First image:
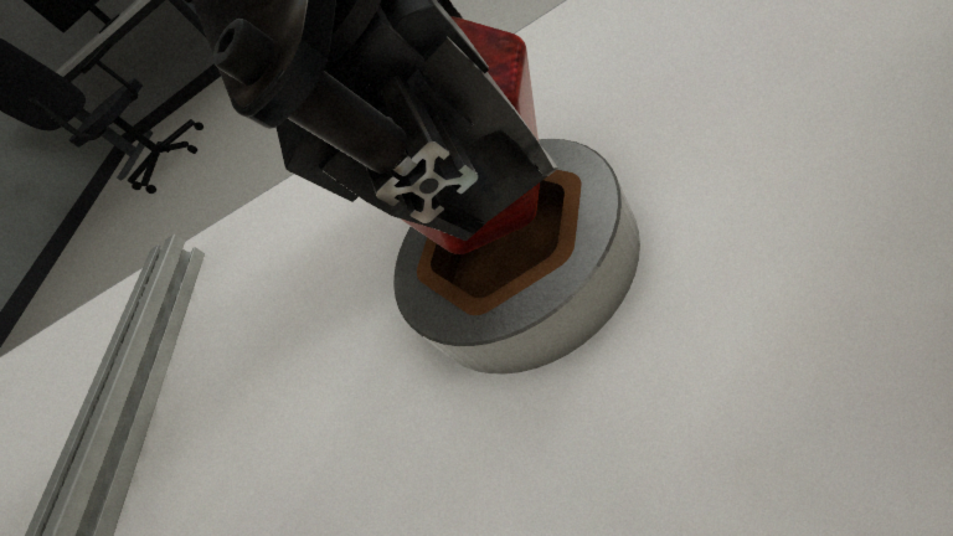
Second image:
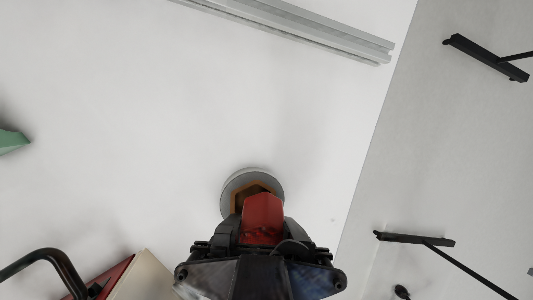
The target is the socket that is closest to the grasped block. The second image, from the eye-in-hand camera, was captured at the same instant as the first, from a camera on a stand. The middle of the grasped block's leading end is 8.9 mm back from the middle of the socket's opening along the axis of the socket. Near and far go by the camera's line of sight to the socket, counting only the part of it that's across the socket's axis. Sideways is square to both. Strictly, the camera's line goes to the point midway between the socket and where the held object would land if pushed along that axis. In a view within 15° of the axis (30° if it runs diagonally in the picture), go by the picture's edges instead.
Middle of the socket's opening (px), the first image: (494, 230)
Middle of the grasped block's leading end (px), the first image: (470, 193)
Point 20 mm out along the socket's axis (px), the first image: (458, 184)
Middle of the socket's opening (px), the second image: (253, 203)
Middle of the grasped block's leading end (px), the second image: (263, 206)
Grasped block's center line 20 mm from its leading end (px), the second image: (262, 221)
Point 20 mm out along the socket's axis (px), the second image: (256, 212)
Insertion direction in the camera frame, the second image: [-0.22, -0.19, 0.96]
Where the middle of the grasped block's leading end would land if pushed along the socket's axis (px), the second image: (261, 202)
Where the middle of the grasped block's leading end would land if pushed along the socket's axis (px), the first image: (485, 212)
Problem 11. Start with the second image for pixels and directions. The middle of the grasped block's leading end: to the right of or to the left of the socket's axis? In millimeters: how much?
8.5 mm right
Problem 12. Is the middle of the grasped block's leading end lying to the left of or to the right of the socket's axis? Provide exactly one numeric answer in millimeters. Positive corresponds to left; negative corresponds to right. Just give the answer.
-8.5
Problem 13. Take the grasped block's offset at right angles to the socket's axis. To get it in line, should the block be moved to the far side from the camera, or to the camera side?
To the camera side, 3.2 mm.
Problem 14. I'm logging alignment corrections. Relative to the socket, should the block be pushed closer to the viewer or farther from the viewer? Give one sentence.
It should be pushed closer to the viewer.
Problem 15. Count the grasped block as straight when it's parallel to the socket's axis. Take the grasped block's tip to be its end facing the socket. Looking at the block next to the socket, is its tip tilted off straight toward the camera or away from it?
Its tip is tilted off toward the camera.
